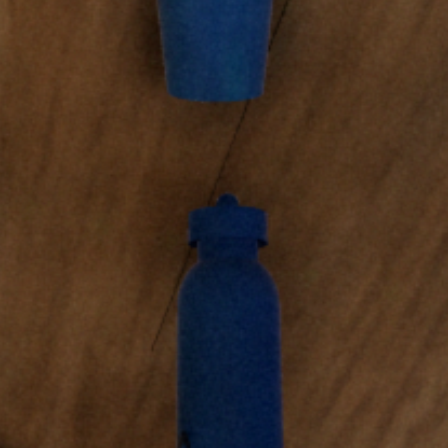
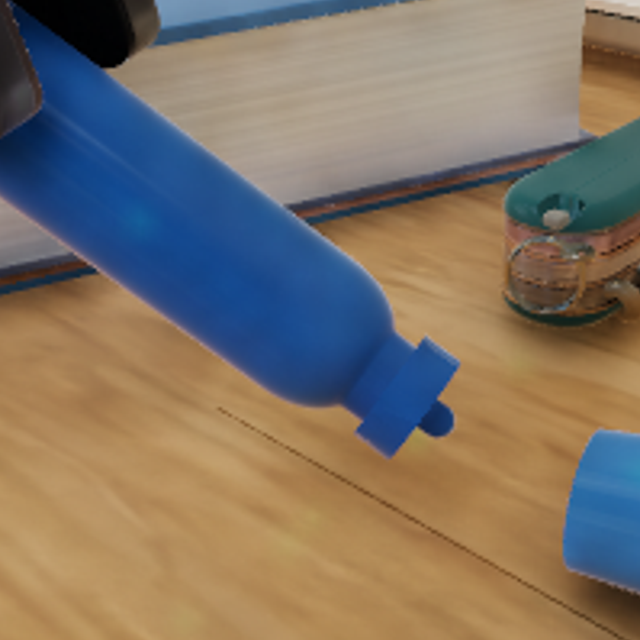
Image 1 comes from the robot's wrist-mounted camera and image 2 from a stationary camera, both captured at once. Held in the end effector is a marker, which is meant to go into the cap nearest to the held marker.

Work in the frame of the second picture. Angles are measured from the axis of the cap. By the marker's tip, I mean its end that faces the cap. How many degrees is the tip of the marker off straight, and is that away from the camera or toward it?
22°, away from the camera
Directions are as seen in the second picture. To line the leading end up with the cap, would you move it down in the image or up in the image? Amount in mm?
Down, 4.0 mm
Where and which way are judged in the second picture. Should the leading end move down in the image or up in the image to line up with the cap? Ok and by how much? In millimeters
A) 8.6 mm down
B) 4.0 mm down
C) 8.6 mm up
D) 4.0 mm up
B
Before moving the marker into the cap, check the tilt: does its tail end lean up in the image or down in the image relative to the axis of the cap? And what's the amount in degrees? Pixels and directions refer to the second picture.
Up, 24°
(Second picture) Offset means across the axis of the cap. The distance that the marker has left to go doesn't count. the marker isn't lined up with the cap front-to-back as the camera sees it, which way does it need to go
back, away from the camera
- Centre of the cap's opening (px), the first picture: [215, 92]
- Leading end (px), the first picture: [227, 193]
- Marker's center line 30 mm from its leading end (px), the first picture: [229, 377]
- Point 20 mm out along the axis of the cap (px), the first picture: [216, 213]
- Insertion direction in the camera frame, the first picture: [0.01, -0.84, -0.54]
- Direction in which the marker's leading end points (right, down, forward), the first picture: [-0.01, -1.00, -0.01]
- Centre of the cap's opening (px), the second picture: [584, 499]
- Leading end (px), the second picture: [451, 431]
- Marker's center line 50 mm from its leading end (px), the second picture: [76, 153]
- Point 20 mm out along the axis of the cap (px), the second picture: [410, 459]
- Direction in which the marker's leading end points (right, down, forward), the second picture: [0.80, 0.59, -0.02]
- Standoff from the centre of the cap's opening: 14.1 mm
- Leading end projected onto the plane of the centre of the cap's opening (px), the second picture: [581, 459]
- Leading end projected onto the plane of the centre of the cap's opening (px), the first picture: [227, 101]
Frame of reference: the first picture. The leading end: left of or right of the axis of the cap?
Right
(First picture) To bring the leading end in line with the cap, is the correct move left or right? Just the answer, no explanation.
Left
